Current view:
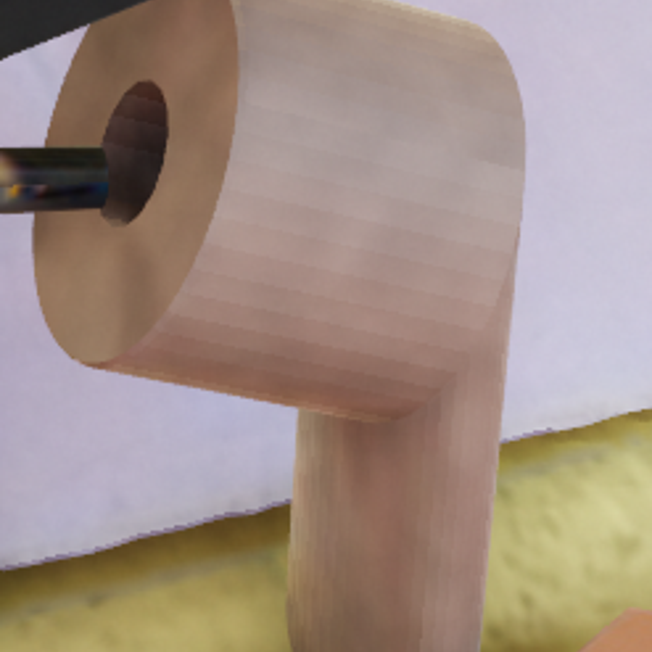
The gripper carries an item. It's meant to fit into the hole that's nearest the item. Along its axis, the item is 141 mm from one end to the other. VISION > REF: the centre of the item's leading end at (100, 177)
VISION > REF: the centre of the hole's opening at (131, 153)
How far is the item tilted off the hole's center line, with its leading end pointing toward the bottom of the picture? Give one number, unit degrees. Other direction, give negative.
-13
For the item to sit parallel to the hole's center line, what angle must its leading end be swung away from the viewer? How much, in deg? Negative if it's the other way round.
9
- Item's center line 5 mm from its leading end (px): (43, 178)
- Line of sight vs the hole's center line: 65°
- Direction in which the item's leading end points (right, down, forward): [0.89, 0.02, 0.45]
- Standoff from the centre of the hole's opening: 2.5 mm
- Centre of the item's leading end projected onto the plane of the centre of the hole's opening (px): (126, 183)
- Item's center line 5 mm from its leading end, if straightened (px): (48, 165)
